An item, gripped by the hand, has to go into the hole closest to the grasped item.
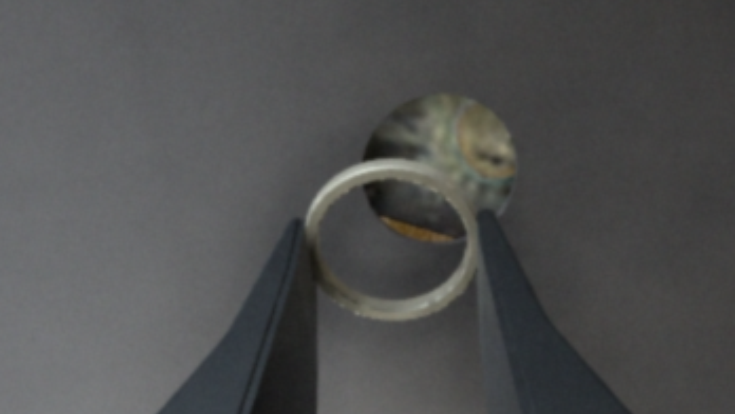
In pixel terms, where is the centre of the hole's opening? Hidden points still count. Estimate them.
(440, 172)

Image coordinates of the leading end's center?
(393, 239)

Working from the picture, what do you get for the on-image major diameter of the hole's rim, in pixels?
157

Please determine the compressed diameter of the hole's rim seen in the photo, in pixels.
149

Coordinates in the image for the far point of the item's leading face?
(412, 308)

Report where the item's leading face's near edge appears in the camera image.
(371, 160)

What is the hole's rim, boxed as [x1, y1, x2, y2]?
[361, 93, 517, 245]

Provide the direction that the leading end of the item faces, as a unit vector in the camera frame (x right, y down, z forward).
[-0.02, -0.50, 0.87]

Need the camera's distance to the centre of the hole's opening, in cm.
12.7 cm

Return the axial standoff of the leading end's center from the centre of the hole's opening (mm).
16.8

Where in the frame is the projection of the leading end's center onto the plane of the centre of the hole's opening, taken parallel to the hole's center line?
(390, 207)

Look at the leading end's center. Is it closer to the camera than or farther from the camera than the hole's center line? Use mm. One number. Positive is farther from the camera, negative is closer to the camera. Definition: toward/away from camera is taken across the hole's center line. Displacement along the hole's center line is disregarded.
4.5

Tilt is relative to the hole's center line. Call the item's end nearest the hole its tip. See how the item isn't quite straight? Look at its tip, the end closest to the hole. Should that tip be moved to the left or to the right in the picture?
Left

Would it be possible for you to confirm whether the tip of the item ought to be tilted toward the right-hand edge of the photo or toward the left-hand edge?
It ought to be tilted toward the left-hand edge.

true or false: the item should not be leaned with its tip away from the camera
false

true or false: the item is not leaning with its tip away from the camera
true
